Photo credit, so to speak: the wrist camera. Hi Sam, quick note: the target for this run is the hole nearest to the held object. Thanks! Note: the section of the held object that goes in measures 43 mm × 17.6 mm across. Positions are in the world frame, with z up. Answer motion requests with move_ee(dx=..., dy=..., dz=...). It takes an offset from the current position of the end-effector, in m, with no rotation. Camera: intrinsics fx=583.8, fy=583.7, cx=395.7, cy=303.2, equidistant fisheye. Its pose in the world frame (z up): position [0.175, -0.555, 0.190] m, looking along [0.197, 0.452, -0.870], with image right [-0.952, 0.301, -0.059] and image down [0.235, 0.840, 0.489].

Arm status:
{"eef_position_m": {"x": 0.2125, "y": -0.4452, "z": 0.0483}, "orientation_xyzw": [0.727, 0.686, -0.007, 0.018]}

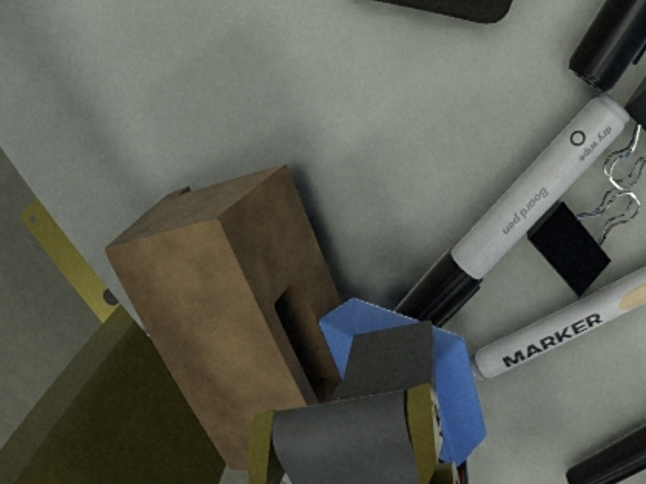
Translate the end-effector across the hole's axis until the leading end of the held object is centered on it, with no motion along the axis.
move_ee(dx=0.0029, dy=-0.0142, dz=0.0118)
